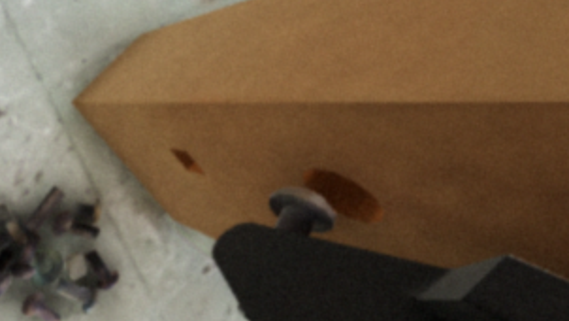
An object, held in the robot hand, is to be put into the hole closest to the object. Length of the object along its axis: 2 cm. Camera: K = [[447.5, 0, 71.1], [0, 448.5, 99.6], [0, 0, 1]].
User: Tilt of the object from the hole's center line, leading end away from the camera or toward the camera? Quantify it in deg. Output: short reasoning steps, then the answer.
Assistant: If it were straight, the object would be seen about 67° from end-on
It's seen about 59° from end-on
Its rear end leans 67 - 59 = 8° toward the camera, so its leading end points away from the camera
Answer: Away, 8 degrees
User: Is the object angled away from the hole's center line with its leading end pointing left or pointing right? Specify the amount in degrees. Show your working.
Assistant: Leading end at (305, 200)
10 mm back along its center line: (279, 254)
If it were straight, that would be at (266, 249)
The difference has a component of 13.4 px right
At about 7.92 px/mm, that's 13.4 / 7.92 = 1.7 mm
Its rear end leans asin(1.7 / 10) = 10° that way, so its leading end points left
Answer: Left, 10 degrees
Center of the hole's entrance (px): (341, 195)
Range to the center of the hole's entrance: 8.1 cm
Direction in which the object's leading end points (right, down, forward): [0.60, -0.67, 0.43]
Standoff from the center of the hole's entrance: 4.1 mm
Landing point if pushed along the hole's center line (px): (321, 180)
